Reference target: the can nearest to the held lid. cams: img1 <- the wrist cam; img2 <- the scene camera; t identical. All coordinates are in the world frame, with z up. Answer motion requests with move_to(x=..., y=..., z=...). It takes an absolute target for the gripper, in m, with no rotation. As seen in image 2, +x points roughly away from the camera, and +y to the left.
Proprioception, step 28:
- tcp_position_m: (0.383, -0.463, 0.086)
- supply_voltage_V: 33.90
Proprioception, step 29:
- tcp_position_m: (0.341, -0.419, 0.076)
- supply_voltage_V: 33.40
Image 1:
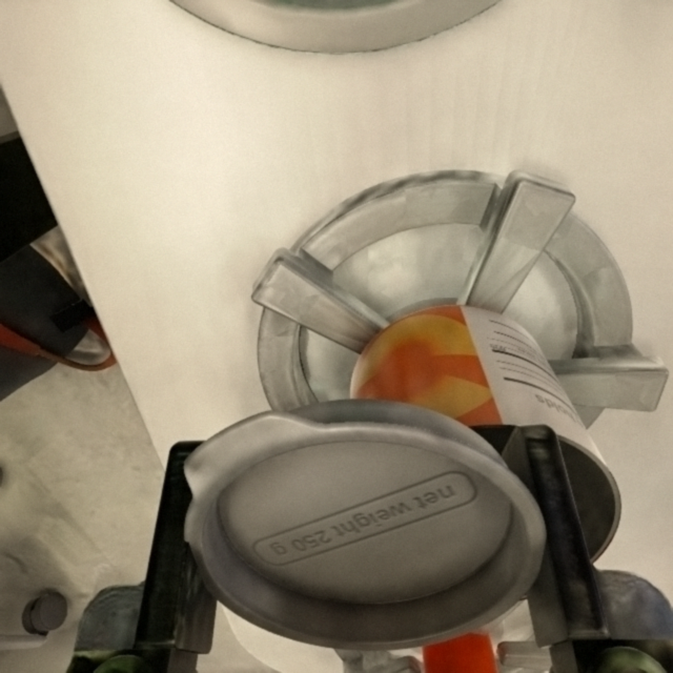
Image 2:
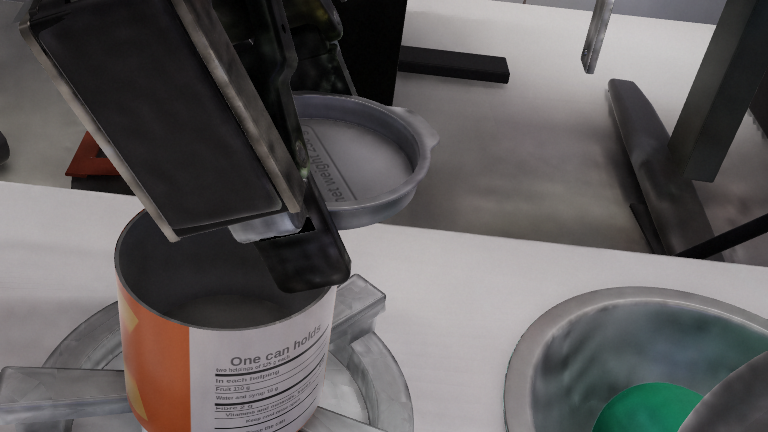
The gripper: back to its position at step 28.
move_to(x=0.383, y=-0.463, z=0.086)
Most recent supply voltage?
33.40 V
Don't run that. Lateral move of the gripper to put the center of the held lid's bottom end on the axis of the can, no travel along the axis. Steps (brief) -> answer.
Now at (0.341, -0.419, 0.076)
Move by (-0.022, 0.027, 0.000)
x: 0.341 - 0.022 = 0.319
y: -0.419 + 0.027 = -0.392
z: 0.076 + 0.000 = 0.076
Answer: move_to(x=0.319, y=-0.392, z=0.076)
